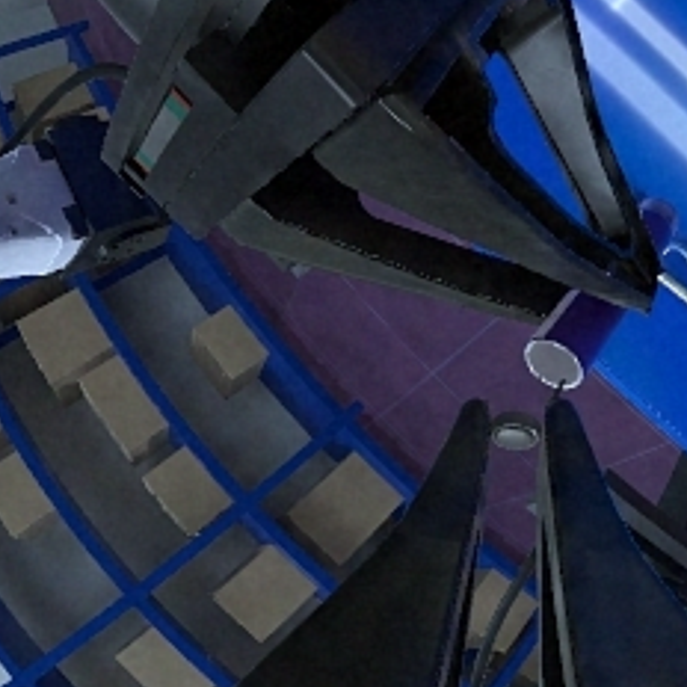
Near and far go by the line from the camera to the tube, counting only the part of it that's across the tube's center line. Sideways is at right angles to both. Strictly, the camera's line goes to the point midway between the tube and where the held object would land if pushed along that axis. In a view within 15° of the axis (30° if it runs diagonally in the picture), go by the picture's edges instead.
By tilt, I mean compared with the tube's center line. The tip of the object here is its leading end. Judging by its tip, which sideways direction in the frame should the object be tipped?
Right

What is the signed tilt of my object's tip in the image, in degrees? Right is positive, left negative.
-26°

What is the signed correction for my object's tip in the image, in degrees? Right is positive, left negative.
26°

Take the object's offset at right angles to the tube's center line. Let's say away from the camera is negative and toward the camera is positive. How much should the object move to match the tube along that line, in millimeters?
+3.7 mm

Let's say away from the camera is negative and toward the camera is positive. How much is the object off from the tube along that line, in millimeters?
-3.7 mm

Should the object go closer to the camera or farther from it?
Closer
